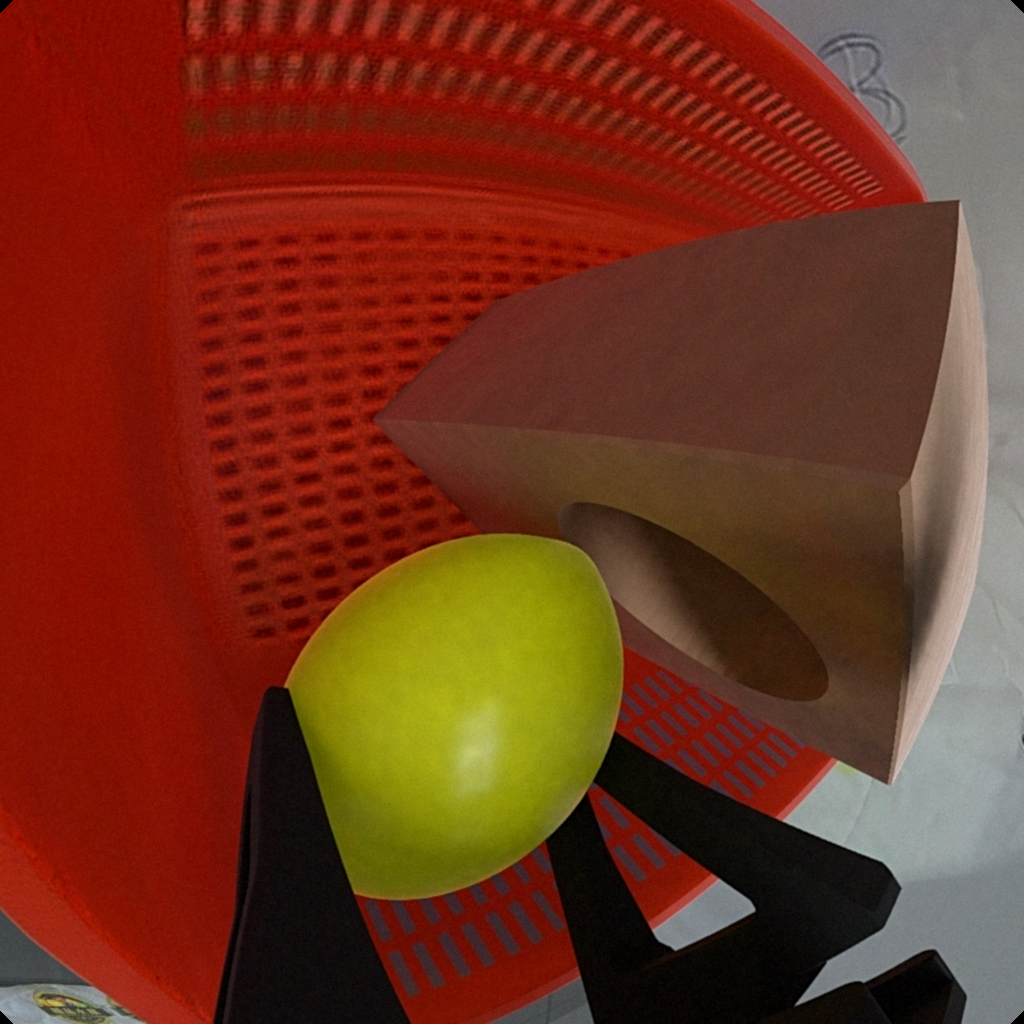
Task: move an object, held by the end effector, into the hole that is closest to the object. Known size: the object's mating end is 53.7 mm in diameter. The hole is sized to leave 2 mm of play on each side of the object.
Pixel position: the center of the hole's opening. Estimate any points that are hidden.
[685, 612]

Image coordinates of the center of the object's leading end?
[582, 551]

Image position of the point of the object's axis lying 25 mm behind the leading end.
[494, 660]

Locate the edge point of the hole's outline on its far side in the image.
[653, 631]

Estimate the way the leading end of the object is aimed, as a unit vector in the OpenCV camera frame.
[0.63, -0.75, 0.20]

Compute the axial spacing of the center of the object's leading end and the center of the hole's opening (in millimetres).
2

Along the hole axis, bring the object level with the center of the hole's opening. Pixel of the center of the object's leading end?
[589, 542]

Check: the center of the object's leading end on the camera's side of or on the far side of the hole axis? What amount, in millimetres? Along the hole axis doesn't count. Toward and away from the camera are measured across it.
1 mm to the far side

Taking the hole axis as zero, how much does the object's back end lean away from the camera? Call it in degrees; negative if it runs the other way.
1
